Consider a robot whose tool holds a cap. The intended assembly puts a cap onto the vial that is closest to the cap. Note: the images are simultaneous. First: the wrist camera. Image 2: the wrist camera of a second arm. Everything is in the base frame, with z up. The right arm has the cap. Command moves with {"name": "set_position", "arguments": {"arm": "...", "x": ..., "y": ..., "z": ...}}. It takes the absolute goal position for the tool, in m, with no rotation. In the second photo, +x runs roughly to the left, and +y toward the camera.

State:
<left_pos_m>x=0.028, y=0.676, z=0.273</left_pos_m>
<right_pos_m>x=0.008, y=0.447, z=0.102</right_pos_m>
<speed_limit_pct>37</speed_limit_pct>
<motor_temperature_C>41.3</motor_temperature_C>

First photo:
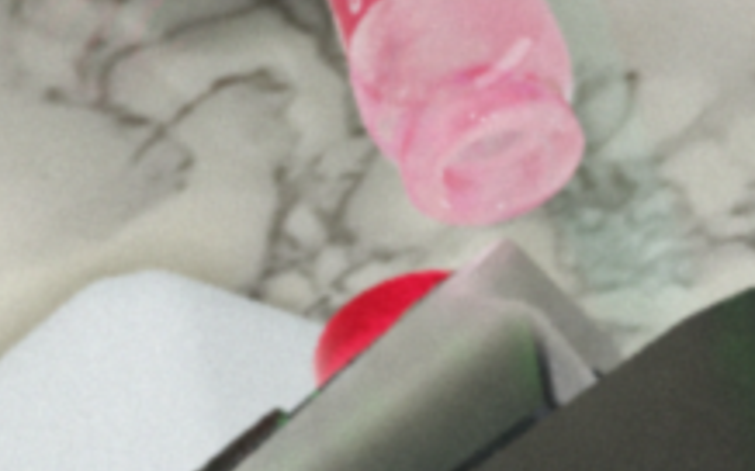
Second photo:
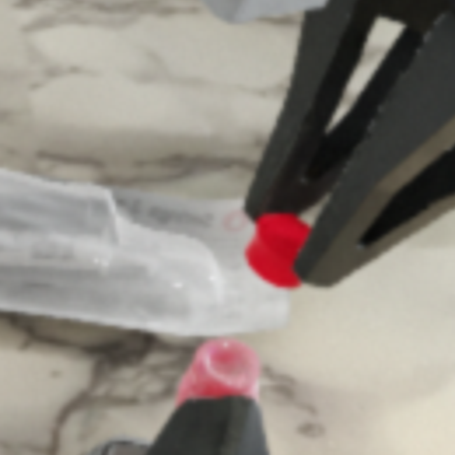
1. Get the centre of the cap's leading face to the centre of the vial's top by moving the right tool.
{"name": "set_position", "arguments": {"arm": "right", "x": 0.014, "y": 0.459, "z": 0.083}}

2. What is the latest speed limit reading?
37%

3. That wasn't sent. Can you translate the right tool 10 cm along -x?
{"name": "set_position", "arguments": {"arm": "right", "x": -0.092, "y": 0.447, "z": 0.102}}
